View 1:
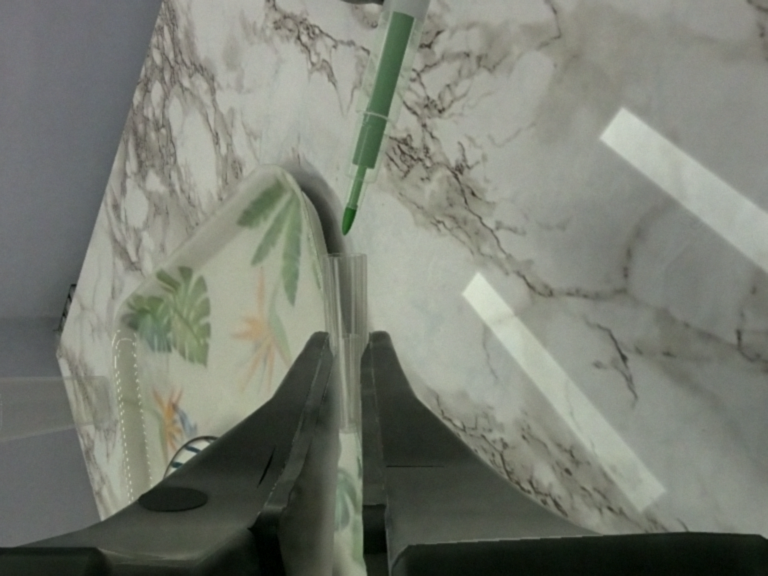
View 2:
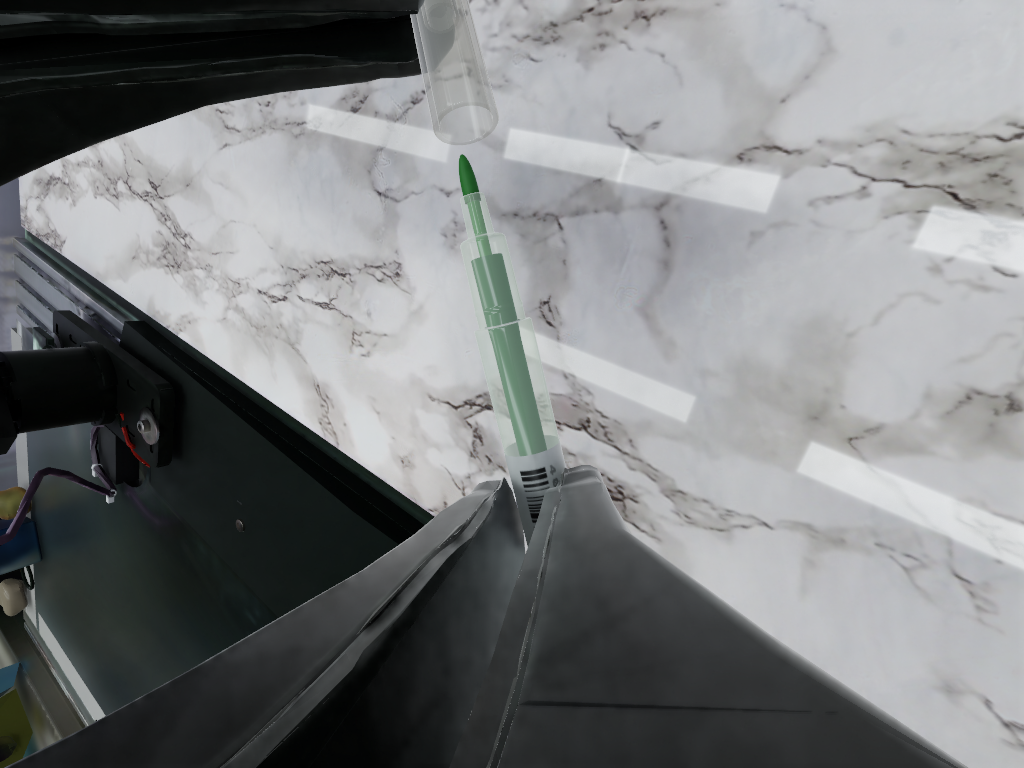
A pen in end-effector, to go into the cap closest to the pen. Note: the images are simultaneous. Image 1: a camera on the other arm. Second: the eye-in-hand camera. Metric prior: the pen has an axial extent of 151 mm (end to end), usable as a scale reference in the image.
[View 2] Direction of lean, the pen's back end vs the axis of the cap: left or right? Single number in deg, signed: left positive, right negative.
0

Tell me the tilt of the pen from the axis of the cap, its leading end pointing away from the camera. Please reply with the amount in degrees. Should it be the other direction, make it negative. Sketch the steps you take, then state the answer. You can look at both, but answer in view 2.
If it were straight, the pen would be seen about 58° from end-on
It's seen about 75° from end-on
Its back end leans 75 - 58 = 17° farther from the camera, so its leading end points closer to the camera
Final answer: -17

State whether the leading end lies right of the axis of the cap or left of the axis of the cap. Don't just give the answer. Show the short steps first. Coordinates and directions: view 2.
Leading end at (461, 154), cap at (466, 124)
Gap along the axis ≈ 4.6 mm
Pushed straight in, it lands at (455, 127)
Its miss has a component of 11.3 px left
Scale that way ≈ 6.4 px/mm
Offset = 11.3 / 6.4 = 1.8 mm
Final answer: left
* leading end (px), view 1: (344, 235)
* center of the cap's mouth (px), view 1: (344, 255)
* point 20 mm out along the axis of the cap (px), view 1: (341, 165)
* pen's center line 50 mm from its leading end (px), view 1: (404, 13)
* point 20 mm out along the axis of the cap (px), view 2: (494, 244)
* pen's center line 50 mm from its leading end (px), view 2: (533, 454)
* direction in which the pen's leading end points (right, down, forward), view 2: [-0.23, -0.96, -0.18]
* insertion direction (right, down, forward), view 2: [-0.23, -0.97, 0.12]
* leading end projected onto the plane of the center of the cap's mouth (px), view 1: (344, 255)

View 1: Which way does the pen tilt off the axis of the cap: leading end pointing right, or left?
left

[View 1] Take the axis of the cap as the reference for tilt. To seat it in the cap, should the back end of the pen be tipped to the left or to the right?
left

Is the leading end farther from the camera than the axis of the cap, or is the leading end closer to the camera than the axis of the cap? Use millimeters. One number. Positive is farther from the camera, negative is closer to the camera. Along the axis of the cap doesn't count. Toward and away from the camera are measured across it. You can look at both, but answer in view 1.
-1.8
